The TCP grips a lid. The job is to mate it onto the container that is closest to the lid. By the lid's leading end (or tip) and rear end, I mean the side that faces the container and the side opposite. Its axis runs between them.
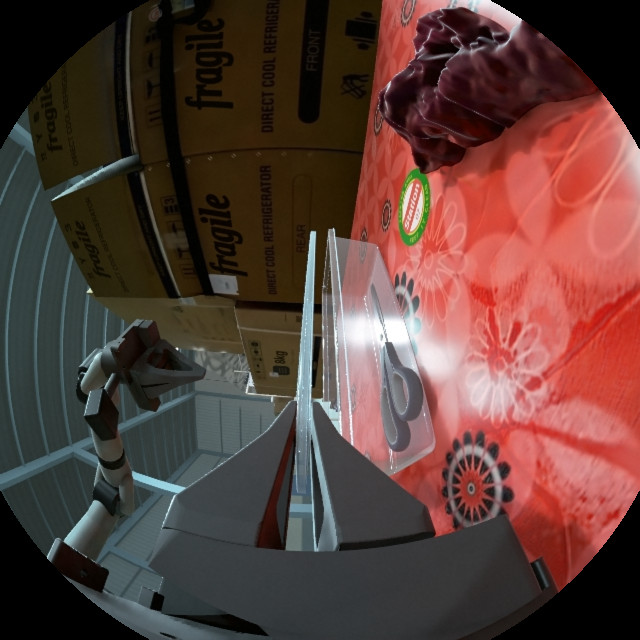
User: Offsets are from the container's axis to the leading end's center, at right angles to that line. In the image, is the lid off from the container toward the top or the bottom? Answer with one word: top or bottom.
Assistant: top
